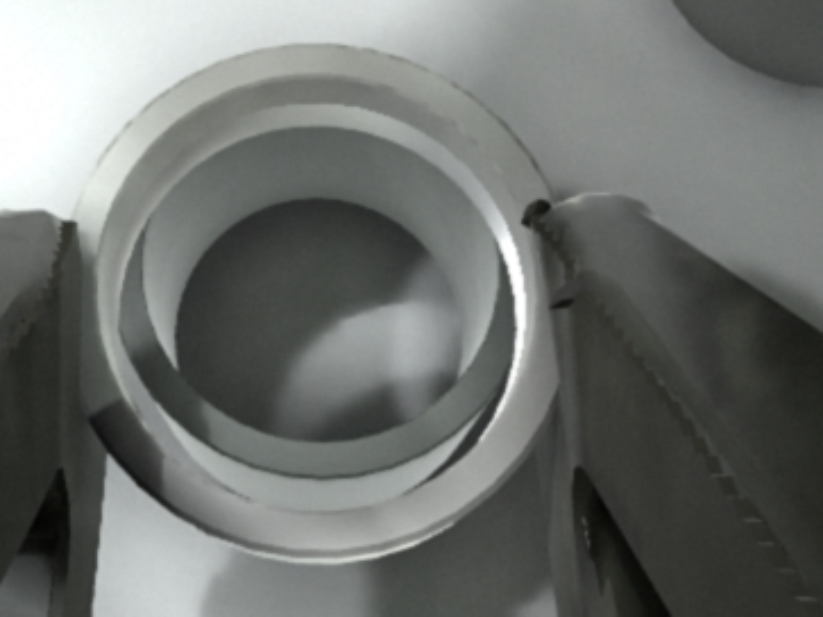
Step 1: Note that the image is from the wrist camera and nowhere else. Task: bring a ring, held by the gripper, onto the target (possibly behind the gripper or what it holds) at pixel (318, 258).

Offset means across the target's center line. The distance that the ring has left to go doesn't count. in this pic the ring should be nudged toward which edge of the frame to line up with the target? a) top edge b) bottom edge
a
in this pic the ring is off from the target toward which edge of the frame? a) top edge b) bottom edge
b
